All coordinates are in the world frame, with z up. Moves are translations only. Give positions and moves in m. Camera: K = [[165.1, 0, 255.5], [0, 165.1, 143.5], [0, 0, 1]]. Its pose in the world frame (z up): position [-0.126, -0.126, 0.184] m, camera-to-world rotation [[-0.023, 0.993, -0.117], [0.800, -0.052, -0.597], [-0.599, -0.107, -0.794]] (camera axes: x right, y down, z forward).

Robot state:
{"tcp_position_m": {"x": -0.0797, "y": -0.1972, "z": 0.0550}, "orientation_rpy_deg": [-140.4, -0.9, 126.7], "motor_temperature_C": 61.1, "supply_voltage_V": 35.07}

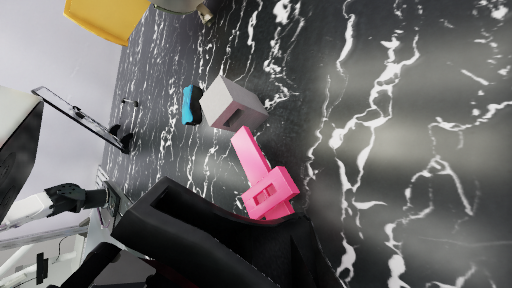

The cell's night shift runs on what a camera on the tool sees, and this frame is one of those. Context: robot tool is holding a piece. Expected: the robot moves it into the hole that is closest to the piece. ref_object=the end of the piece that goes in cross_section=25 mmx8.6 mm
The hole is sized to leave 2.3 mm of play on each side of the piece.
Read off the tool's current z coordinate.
0.0550
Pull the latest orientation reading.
[-140.4, -0.9, 126.7]
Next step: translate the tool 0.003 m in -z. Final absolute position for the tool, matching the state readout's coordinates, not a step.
{"x": -0.0797, "y": -0.1972, "z": 0.0520}
